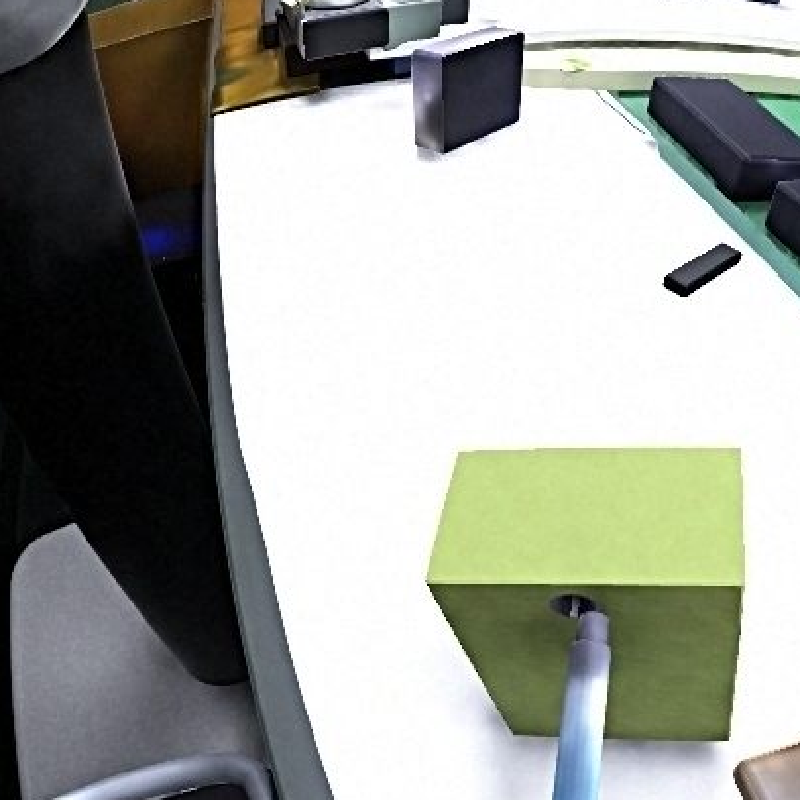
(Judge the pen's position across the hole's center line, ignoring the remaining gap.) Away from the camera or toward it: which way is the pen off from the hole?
toward
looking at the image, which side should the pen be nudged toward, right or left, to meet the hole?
left
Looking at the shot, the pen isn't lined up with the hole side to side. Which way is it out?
Right
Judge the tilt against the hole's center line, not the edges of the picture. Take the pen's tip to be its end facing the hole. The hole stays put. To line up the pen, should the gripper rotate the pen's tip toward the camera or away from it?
Rotate the tip 3.7° away from the camera.
